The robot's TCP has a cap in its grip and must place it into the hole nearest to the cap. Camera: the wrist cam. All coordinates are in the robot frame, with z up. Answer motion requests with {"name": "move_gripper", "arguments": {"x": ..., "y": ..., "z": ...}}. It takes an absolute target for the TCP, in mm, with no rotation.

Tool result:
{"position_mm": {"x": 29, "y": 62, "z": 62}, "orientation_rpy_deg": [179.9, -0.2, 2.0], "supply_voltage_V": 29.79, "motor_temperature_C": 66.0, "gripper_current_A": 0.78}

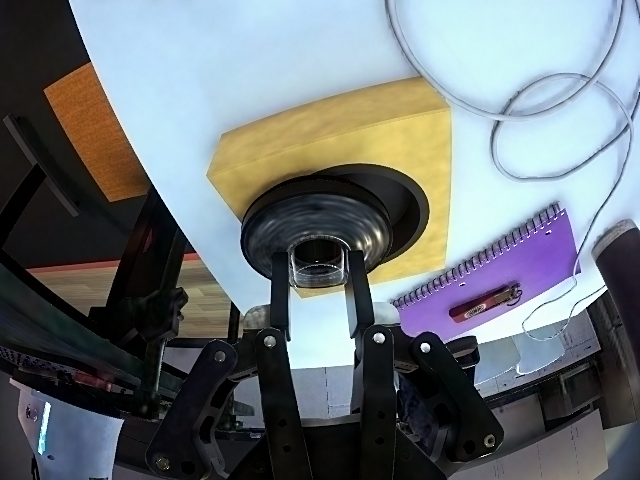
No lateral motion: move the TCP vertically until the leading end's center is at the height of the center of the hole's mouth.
{"name": "move_gripper", "arguments": {"x": 29, "y": 62, "z": 60}}
